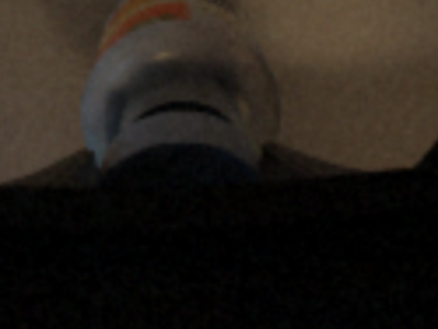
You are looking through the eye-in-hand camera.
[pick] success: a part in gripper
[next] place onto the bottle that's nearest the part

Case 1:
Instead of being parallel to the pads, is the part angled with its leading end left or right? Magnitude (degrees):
Can't tell exactly from this view: somewhere between 42° left and 21° right. I'd look again from closer, or from another side.
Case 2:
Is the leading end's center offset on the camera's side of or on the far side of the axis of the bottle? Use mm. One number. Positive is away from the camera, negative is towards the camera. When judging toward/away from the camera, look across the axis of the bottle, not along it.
2.5
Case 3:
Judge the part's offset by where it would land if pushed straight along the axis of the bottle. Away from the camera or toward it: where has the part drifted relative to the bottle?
Away from it
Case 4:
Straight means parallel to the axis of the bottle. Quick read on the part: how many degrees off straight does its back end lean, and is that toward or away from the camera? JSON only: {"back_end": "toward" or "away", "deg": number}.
{"back_end": "away", "deg": 7}
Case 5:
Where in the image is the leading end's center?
(180, 177)
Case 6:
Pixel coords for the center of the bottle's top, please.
(181, 158)
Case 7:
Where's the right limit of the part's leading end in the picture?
(260, 174)
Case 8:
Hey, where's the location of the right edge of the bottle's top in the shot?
(245, 155)
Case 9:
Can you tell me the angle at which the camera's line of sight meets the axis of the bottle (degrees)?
27°
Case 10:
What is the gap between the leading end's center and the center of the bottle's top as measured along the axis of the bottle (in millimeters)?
5.8 mm
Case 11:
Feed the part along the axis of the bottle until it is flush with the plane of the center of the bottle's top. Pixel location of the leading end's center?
(180, 166)
